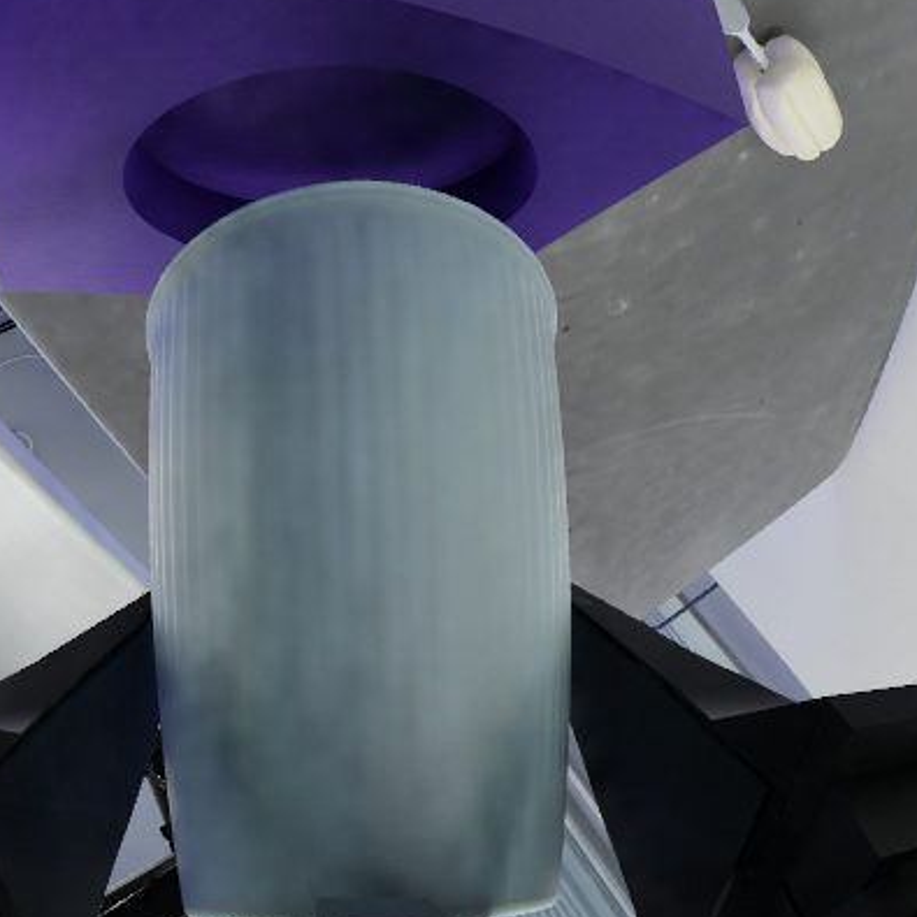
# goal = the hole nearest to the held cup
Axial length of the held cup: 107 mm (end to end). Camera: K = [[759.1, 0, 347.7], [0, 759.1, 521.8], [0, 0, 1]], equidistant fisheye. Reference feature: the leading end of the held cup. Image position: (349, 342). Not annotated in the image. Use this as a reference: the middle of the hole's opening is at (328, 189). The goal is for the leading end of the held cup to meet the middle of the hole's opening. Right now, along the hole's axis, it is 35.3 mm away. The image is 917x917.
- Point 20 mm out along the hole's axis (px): (330, 273)
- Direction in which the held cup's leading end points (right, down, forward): [-0.03, -0.89, 0.45]
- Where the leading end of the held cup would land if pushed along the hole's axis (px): (346, 188)

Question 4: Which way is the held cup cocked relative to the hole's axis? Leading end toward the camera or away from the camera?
Away

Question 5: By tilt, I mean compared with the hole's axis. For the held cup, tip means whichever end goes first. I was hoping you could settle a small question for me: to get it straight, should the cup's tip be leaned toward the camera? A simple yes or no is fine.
Yes

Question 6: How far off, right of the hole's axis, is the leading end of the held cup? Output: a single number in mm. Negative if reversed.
4

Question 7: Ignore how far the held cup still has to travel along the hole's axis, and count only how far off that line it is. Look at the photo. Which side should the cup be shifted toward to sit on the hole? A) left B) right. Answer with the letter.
A
